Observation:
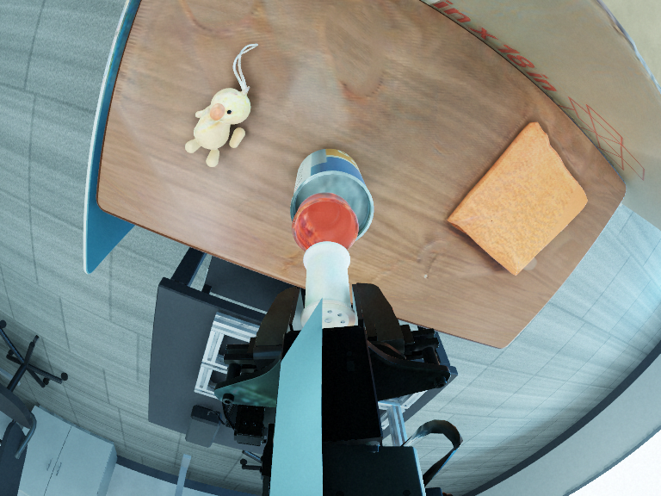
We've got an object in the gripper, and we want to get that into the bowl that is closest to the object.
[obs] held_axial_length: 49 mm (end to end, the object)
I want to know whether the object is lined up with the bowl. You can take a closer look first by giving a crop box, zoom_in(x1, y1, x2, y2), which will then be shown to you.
zoom_in(210, 140, 420, 350)
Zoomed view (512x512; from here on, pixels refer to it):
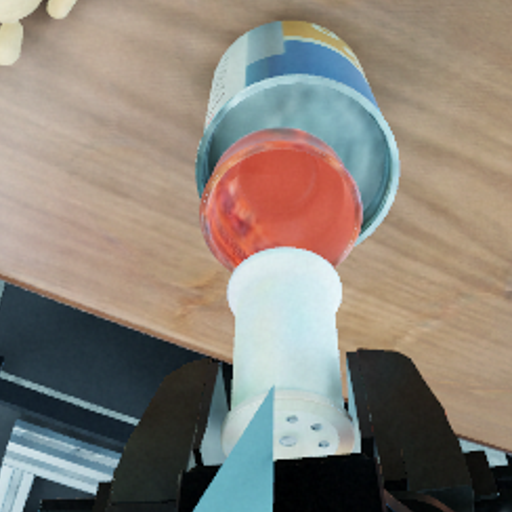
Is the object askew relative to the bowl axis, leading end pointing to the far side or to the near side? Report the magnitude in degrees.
8.4° to the near side
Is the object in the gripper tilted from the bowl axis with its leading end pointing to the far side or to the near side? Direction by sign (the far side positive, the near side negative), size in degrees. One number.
-8.4
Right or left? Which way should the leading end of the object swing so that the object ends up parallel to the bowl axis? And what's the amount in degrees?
1.3° left
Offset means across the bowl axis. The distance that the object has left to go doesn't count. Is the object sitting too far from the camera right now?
Yes
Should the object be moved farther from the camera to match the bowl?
No
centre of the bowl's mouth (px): [281, 218]
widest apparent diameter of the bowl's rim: 148 px
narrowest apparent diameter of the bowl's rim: 131 px
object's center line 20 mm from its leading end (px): [285, 346]
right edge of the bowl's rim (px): [355, 214]
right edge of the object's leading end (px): [341, 289]
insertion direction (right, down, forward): [-0.04, -0.51, 0.86]
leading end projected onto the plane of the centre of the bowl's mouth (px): [281, 236]
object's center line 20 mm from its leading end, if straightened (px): [287, 337]
